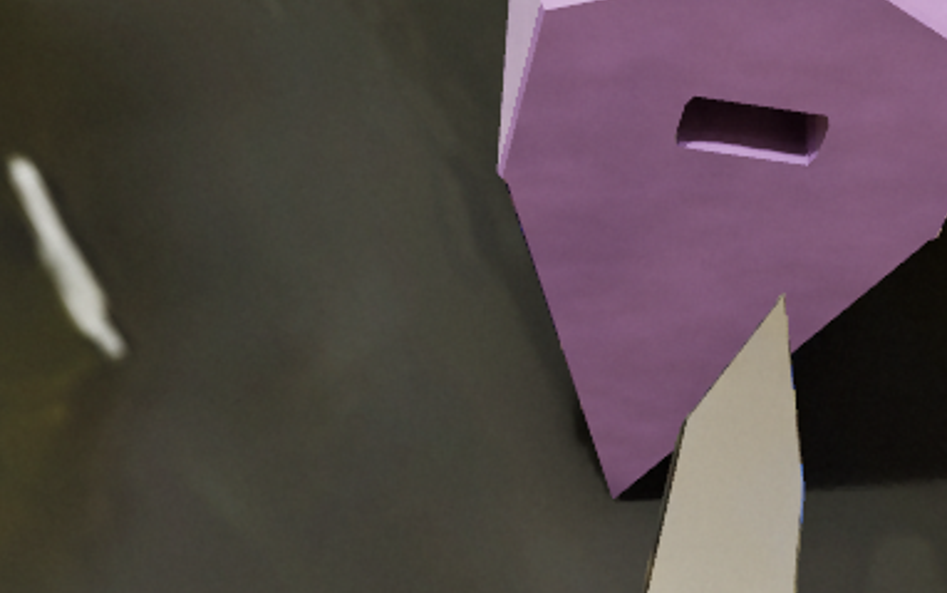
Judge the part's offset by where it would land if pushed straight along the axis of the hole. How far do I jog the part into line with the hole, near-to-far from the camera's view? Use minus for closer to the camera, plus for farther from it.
+3.2 mm

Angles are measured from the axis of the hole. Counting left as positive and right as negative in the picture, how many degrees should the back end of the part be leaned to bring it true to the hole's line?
-12°

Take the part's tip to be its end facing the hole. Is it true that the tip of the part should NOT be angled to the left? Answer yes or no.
no

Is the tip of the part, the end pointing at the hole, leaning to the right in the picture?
Yes

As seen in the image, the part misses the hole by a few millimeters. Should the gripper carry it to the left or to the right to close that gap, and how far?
To the left, 2.1 mm

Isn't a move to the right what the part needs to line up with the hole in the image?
No
